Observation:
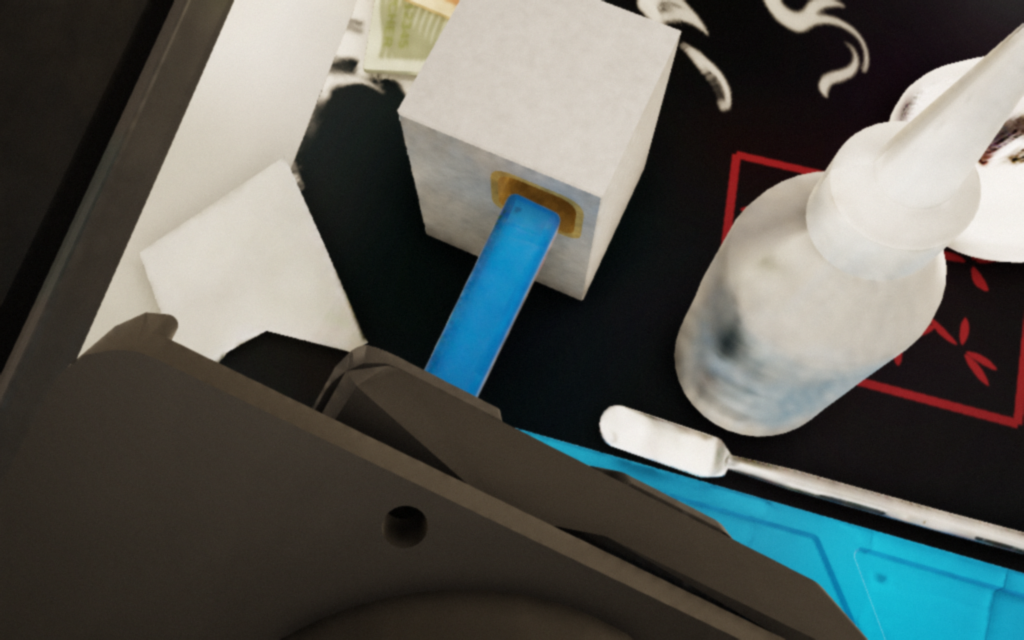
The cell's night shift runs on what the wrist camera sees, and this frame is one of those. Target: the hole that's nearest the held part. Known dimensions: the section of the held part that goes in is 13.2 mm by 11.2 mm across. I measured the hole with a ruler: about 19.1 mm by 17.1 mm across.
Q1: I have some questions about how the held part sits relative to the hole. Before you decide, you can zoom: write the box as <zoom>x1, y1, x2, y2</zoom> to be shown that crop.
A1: <zoom>340, 150, 610, 420</zoom>
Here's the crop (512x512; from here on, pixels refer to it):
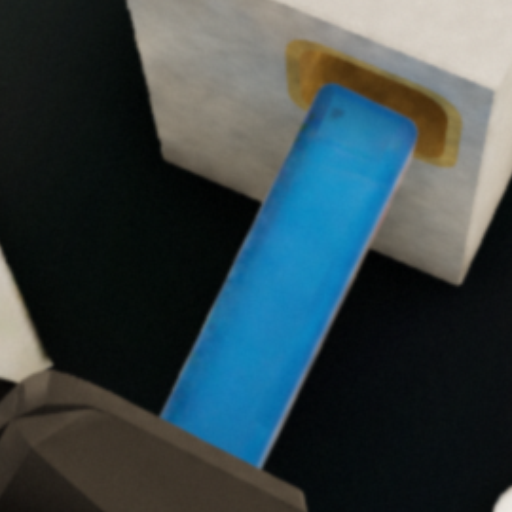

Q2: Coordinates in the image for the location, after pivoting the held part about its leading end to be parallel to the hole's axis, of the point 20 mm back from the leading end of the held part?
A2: (299, 256)

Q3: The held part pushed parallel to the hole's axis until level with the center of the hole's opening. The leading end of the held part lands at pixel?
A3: (374, 105)

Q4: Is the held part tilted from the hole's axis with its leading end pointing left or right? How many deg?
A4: 0°

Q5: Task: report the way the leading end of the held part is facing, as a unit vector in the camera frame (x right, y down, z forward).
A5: [0.40, -0.84, 0.38]

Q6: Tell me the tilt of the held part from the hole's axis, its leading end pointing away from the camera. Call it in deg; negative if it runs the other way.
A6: 6

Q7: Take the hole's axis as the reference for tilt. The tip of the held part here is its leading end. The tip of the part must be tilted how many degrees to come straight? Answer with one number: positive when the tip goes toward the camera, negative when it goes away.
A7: +6°

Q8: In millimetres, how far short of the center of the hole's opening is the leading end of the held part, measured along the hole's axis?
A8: 1.1 mm

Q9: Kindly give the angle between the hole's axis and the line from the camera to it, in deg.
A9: 67°

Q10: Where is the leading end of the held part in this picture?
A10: (370, 113)

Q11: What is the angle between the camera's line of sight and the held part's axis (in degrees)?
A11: 61°

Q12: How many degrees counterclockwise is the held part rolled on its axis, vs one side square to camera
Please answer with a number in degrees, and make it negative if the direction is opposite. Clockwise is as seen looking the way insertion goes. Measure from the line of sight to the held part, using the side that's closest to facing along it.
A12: 6

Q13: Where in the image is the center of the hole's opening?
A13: (372, 104)
